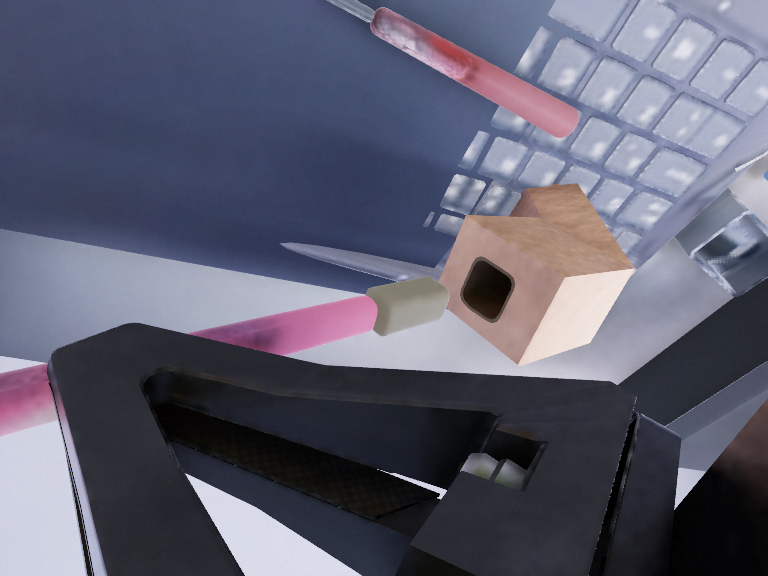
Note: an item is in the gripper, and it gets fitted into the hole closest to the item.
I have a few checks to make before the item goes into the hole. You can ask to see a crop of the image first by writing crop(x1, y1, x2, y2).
crop(310, 150, 570, 410)
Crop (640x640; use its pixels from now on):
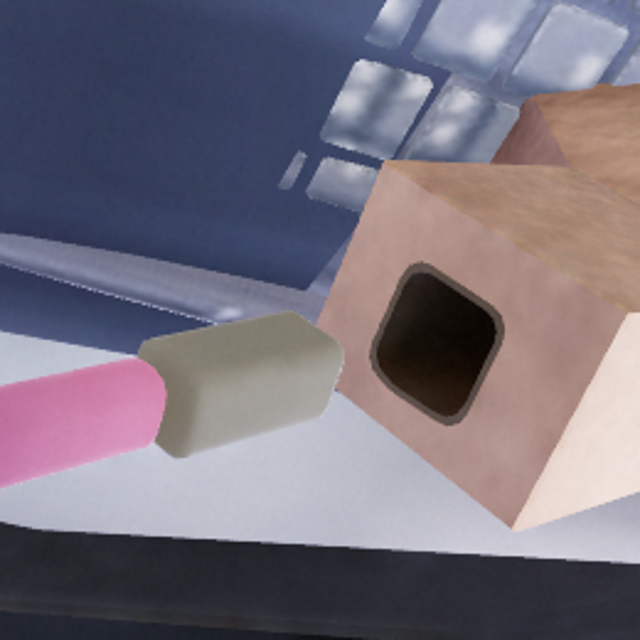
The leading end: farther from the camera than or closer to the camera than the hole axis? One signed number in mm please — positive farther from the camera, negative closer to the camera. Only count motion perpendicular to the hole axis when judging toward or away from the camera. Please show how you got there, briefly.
Leading end at (306, 363), hole at (433, 345)
Gap along the axis ≈ 28.4 mm
Pushed straight in, it lands at (454, 343)
Its miss has a component of 21.2 px closer to the camera
Scale that way ≈ 6.48 px/mm
Offset = 21.2 / 6.48 = 3.3 mm
Answer: -3.3
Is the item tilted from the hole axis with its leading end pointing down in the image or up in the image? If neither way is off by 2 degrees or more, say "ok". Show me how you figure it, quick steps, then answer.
Leading end at (306, 363)
30 mm back along its center line: (101, 416)
If it were straight, that would be at (97, 391)
The difference has a component of 25.5 px down in the image
At about 10.51 px/mm, that's 25.5 / 10.51 = 2.4 mm
Its back end leans asin(2.4 / 30) = 5° that way, so its leading end points up in the image
Answer: up
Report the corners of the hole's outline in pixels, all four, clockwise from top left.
(414, 262), (504, 322), (452, 428), (368, 365)
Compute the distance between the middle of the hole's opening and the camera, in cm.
16.2 cm
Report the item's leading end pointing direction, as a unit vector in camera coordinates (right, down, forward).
[0.72, -0.16, 0.68]
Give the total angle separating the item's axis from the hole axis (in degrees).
5 degrees
